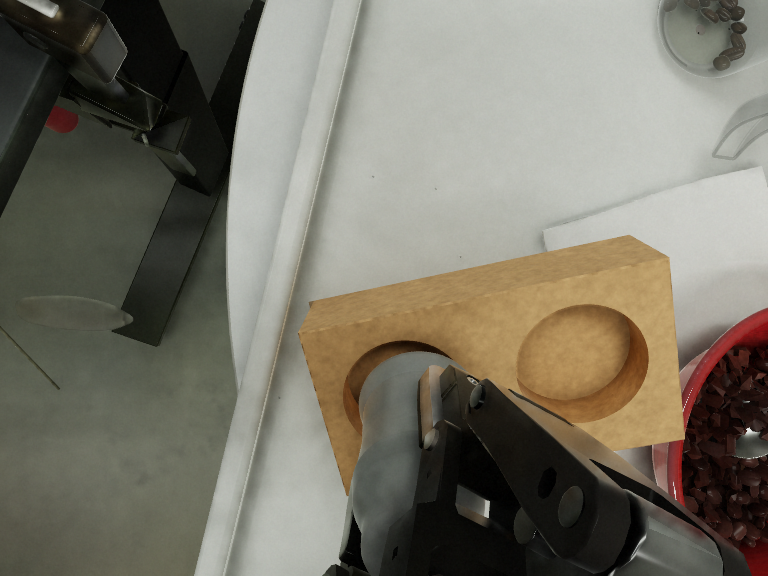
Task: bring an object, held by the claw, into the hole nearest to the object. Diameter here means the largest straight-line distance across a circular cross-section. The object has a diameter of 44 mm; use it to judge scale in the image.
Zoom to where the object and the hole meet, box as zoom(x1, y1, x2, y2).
zoom(260, 250, 550, 540)
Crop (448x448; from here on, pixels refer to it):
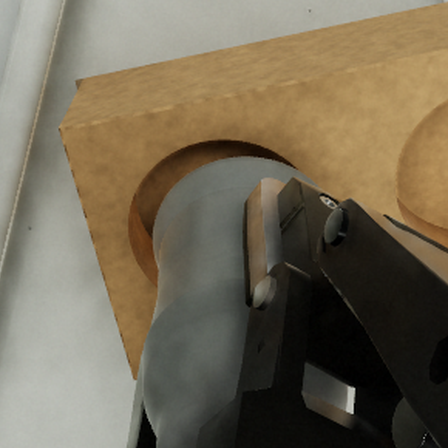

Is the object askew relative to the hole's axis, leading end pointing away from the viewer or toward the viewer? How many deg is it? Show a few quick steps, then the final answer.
If it were straight, the object would be seen about 29° from end-on
It's seen about 33° from end-on
Its rear end leans 33 - 29 = 4° away from the viewer, so its leading end points toward the viewer
Answer: 4 degrees toward

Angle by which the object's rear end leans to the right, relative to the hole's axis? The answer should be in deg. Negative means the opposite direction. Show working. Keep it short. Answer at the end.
Leading end at (246, 238)
30 mm back along its center line: (245, 320)
If it were straight, that would be at (249, 313)
The difference has a component of 3.9 px to the left
At about 4.97 px/mm, that's 3.9 / 4.97 = 0.8 mm
Its rear end leans asin(0.8 / 30) = 2° that way, so its leading end points to the right
Answer: -2
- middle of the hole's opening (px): (224, 229)
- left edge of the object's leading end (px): (153, 237)
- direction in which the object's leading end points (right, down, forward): [0.07, -0.36, 0.93]
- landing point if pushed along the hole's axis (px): (246, 229)
